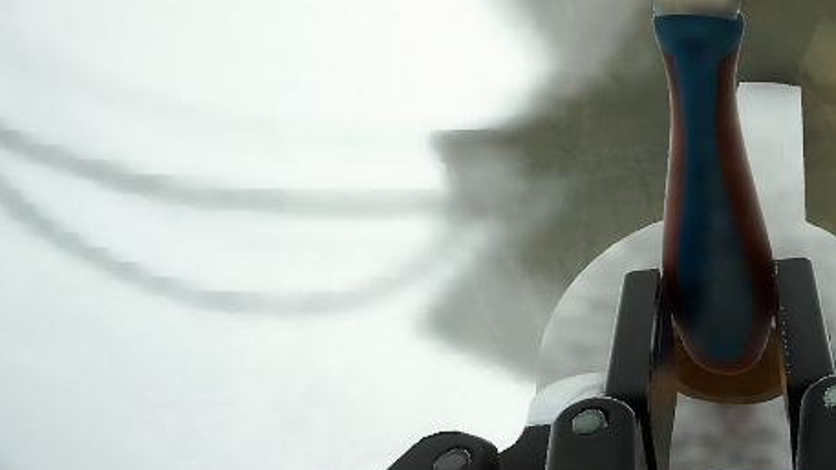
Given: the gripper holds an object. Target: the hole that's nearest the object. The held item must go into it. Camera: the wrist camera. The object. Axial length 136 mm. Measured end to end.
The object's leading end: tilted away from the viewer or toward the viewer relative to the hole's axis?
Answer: toward
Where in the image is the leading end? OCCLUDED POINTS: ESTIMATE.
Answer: (725, 366)
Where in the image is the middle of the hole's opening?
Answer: (727, 359)
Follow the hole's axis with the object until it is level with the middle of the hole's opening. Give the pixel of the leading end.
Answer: (726, 375)
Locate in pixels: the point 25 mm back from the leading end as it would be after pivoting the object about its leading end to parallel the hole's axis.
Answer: (721, 293)
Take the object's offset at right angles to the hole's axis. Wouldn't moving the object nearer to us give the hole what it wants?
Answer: No
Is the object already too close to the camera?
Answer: Yes
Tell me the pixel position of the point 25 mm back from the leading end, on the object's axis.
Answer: (720, 287)
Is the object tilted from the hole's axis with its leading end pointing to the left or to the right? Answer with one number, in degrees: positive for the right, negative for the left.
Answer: 0
